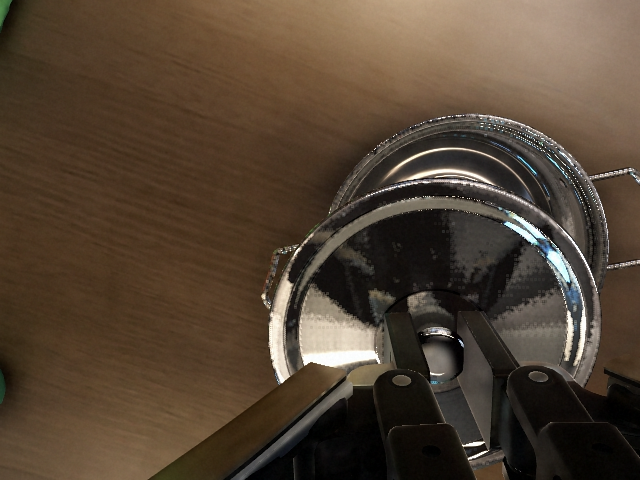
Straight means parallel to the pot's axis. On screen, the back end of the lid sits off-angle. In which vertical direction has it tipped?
Down
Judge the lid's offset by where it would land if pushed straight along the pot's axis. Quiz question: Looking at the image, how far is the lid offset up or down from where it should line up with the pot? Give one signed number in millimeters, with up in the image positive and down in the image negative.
-16.7 mm
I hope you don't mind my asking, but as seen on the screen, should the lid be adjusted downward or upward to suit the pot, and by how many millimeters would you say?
Upward, 16.7 mm
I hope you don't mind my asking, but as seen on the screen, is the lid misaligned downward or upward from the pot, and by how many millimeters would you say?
Downward, 16.7 mm
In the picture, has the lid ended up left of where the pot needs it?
Yes
